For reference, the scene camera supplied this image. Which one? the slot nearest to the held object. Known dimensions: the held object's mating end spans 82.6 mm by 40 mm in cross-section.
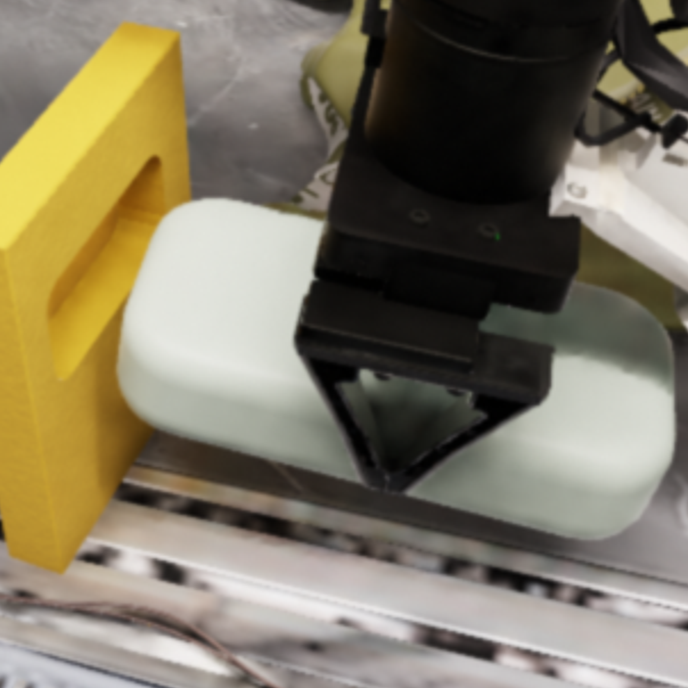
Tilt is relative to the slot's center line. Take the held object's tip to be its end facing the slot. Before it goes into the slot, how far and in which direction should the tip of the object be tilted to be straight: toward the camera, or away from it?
15° away from the camera
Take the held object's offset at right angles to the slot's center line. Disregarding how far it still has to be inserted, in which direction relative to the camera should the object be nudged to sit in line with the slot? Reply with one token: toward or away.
toward
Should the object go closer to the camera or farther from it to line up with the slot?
Closer
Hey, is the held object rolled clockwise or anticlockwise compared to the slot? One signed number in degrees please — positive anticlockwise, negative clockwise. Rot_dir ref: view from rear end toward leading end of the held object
-1
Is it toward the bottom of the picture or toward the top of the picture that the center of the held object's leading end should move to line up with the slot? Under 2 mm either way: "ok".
up
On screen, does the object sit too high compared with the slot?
No
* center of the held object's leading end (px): (135, 295)
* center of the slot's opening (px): (110, 264)
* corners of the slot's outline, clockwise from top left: (160, 143), (167, 236), (58, 392), (43, 298)
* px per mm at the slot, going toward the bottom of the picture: 3.0
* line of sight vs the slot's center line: 67°
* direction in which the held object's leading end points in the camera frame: [-0.96, -0.24, 0.13]
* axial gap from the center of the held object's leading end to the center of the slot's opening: 10 mm
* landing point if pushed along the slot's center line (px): (108, 288)
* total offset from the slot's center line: 9 mm
